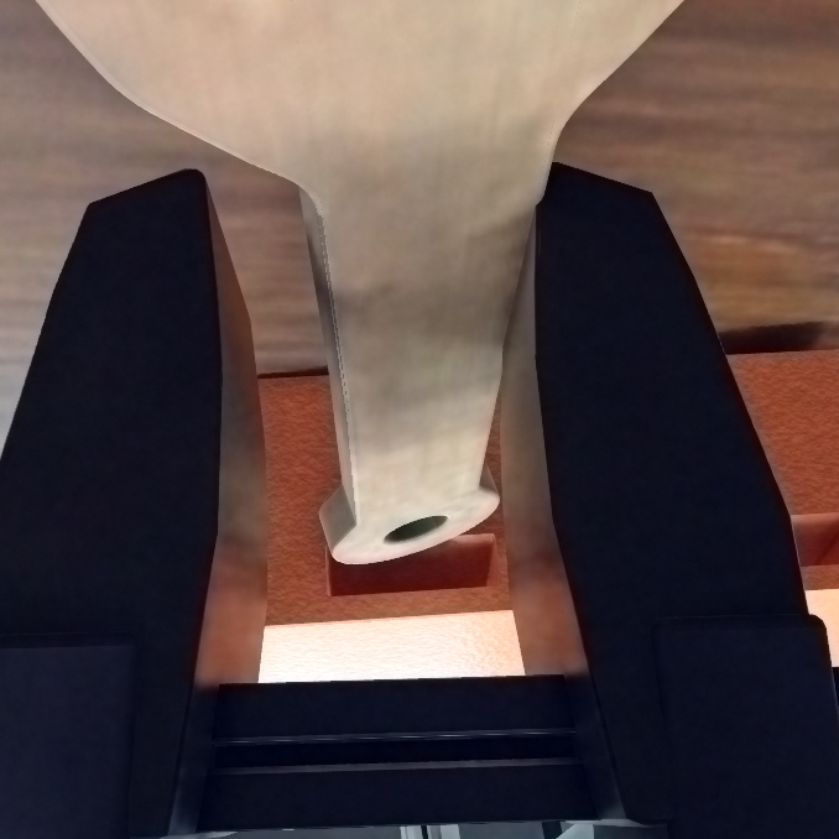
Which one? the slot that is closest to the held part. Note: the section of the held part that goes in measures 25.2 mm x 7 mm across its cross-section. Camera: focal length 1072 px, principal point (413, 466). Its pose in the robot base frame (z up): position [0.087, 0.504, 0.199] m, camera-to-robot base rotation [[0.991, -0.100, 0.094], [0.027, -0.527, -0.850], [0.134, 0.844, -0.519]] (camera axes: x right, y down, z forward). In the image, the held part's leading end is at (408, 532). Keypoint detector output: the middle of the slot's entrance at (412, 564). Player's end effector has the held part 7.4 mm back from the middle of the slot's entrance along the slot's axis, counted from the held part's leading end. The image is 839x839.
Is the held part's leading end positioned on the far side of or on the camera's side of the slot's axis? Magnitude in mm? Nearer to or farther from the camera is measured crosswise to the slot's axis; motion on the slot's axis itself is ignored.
2 mm to the far side

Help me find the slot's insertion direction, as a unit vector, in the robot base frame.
[0.01, -1.00, 0.00]

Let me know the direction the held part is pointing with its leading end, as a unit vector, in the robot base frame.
[0.04, -0.98, -0.21]

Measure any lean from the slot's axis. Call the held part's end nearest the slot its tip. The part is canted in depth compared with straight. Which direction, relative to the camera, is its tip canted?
Away from the camera

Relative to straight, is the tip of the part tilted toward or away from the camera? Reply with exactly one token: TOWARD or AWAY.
AWAY

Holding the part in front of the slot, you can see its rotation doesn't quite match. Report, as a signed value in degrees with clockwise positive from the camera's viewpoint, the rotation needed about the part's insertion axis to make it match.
+14 degrees

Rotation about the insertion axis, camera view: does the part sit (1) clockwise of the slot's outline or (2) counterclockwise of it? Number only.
2

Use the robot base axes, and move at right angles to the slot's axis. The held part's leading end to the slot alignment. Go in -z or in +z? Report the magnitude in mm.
2 mm +z

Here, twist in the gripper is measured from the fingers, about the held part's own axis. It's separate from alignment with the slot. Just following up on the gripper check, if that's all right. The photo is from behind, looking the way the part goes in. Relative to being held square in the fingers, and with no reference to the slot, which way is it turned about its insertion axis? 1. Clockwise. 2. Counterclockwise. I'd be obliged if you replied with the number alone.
2

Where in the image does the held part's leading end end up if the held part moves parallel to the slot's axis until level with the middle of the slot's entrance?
(407, 554)

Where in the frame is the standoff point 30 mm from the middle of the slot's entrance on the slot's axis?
(417, 464)

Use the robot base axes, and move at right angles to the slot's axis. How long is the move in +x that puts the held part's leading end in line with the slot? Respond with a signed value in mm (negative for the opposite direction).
1

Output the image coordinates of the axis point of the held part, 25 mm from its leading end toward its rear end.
(410, 480)

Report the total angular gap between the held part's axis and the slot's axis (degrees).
12
